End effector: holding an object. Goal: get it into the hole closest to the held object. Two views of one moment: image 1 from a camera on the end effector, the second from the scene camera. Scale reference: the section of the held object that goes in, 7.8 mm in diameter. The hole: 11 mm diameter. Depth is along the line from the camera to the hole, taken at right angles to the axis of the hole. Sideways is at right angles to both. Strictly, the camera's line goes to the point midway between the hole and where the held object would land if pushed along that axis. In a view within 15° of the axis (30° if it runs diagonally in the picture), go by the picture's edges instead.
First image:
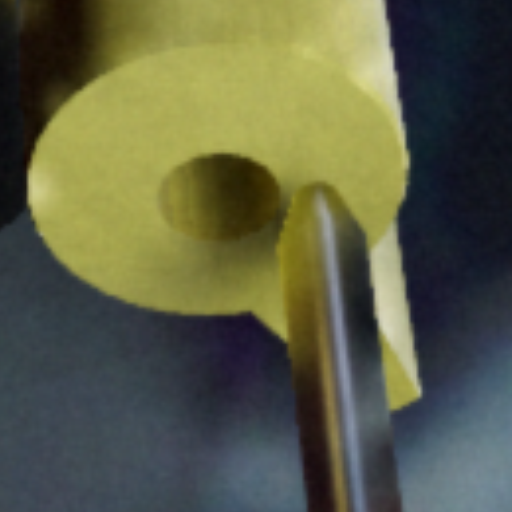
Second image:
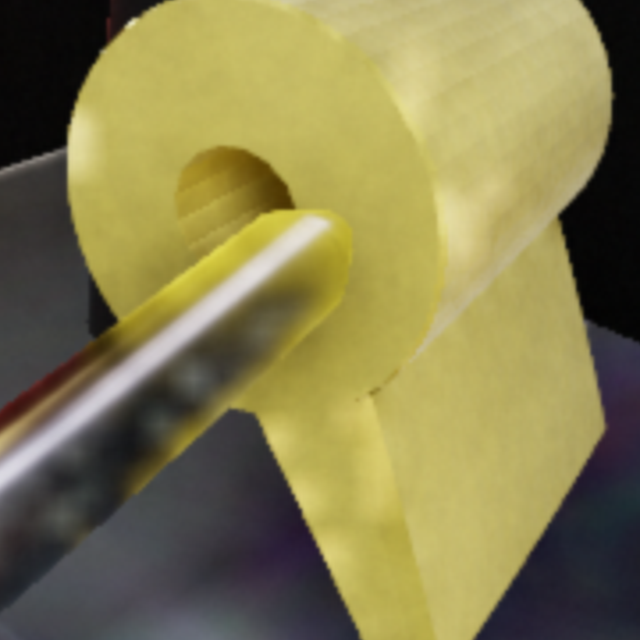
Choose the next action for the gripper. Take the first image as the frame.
Swing the object's tail end 5.0° towards the camera, pivoting on its leading end. Shift the object 8.6 mm left. Then push it straight in.

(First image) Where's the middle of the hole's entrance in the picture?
(218, 199)

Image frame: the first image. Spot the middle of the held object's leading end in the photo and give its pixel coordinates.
(315, 196)

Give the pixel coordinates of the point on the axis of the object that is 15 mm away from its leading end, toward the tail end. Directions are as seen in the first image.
(334, 349)

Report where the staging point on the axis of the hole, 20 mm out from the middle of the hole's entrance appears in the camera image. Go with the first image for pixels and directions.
(236, 394)

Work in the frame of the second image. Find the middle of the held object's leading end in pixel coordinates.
(328, 236)

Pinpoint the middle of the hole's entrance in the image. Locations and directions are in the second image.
(235, 216)

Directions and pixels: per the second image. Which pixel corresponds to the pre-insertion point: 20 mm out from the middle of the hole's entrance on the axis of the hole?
(62, 312)

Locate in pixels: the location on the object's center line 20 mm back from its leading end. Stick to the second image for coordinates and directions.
(166, 372)

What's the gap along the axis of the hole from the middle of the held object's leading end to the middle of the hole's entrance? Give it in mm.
1.2 mm

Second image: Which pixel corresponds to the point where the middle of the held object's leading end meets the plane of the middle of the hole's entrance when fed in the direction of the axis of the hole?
(336, 231)

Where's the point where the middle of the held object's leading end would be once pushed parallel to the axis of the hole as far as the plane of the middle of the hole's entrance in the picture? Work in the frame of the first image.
(314, 185)
